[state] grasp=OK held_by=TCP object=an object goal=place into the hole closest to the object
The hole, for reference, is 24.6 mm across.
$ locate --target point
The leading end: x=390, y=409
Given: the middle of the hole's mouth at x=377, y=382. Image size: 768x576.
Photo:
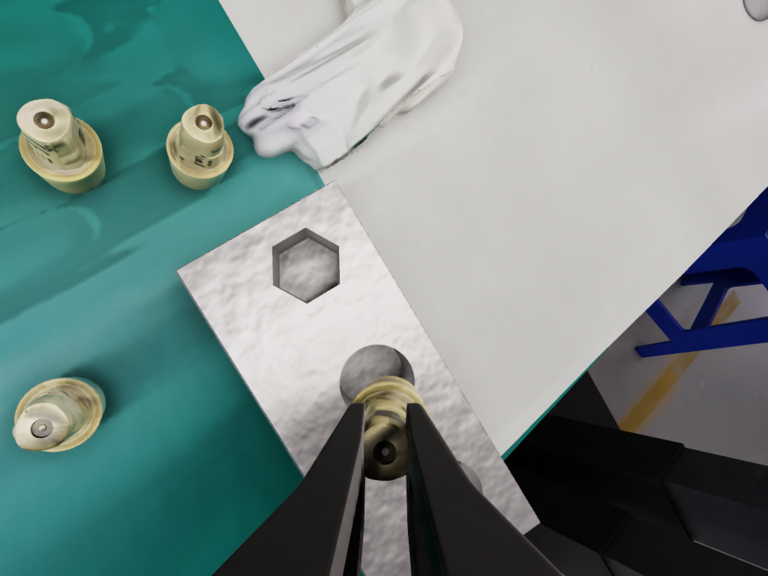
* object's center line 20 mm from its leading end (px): x=387, y=427
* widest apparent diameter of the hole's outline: 77 px
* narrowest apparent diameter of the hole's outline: 75 px
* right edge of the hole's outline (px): x=415, y=381

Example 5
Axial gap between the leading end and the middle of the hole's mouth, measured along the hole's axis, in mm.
Unclear from nearly end-on: probably 4 to 21 mm. A look from the side would help.
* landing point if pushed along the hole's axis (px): x=385, y=401
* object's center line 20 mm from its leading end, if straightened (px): x=401, y=427

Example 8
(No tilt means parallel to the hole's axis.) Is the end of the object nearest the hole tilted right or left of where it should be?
right

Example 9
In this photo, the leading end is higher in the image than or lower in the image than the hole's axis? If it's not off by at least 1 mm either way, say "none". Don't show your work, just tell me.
lower

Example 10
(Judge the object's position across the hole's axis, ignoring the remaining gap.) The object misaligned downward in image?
Yes
